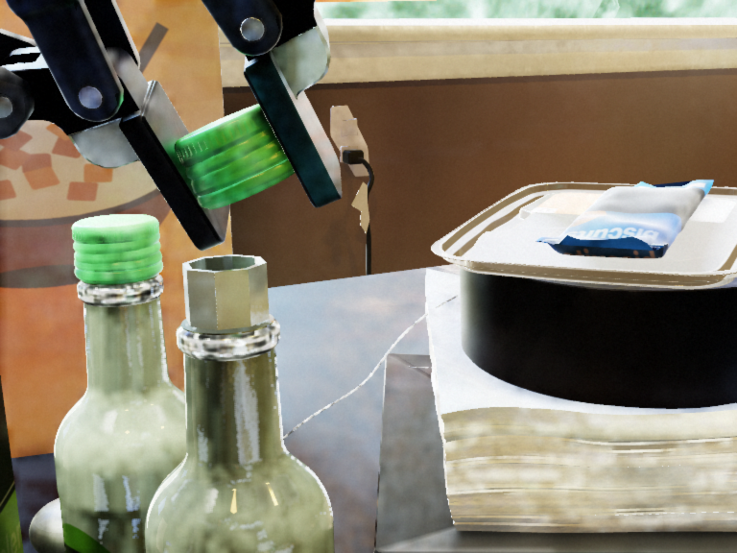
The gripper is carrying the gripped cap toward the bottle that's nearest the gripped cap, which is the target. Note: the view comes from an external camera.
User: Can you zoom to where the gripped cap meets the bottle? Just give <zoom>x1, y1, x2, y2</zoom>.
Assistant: <zoom>160, 50, 400, 290</zoom>
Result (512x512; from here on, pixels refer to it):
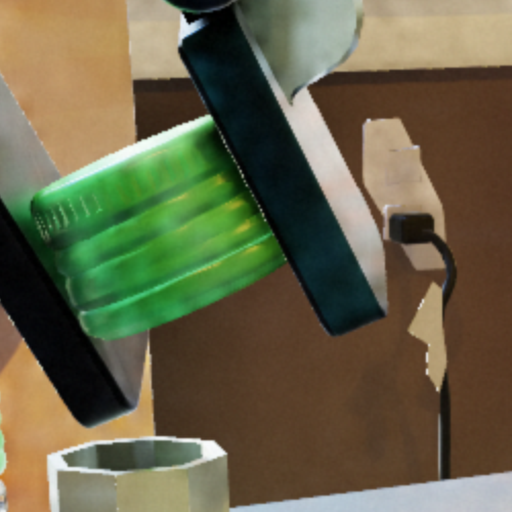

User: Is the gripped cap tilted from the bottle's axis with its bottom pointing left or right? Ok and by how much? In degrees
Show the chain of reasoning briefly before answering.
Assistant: Bottom at (199, 297)
10 mm back along its center line: (160, 212)
If it were straight, that would be at (194, 204)
The difference has a component of 34.1 px left
At about 9.32 px/mm, that's 34.1 / 9.32 = 3.7 mm
Its top leans asin(3.7 / 10) = 22° that way, so its bottom points right
So: Right, 22 degrees

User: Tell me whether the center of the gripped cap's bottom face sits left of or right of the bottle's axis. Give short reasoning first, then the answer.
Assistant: Bottom at (199, 297), bottle at (136, 454)
Gap along the axis ≈ 18.5 mm
Pushed straight on, it lands at (207, 462)
Its miss has a component of 71.1 px right
Scale that way ≈ 8.98 px/mm
Offset = 71.1 / 8.98 = 7.9 mm
So: Right

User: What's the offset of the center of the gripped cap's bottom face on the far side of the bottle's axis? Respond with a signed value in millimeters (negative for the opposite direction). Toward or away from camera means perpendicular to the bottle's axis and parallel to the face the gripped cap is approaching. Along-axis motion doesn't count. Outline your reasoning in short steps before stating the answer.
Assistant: Bottom at (199, 297), bottle at (136, 454)
Gap along the axis ≈ 18.5 mm
Pushed straight on, it lands at (207, 462)
Its miss has a component of 11.7 px closer to the camera
Scale that way ≈ 1.81 px/mm
Offset = 11.7 / 1.81 = 6.5 mm
So: -6.5

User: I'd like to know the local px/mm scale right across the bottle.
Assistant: 8.9

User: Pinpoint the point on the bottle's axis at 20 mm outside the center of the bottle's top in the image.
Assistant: (125, 279)

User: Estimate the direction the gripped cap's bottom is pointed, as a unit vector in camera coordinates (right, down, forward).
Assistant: [0.39, 0.89, 0.23]

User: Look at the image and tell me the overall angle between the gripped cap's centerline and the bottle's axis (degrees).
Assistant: 22 degrees

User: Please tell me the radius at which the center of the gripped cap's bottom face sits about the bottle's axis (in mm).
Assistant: 10.2 mm
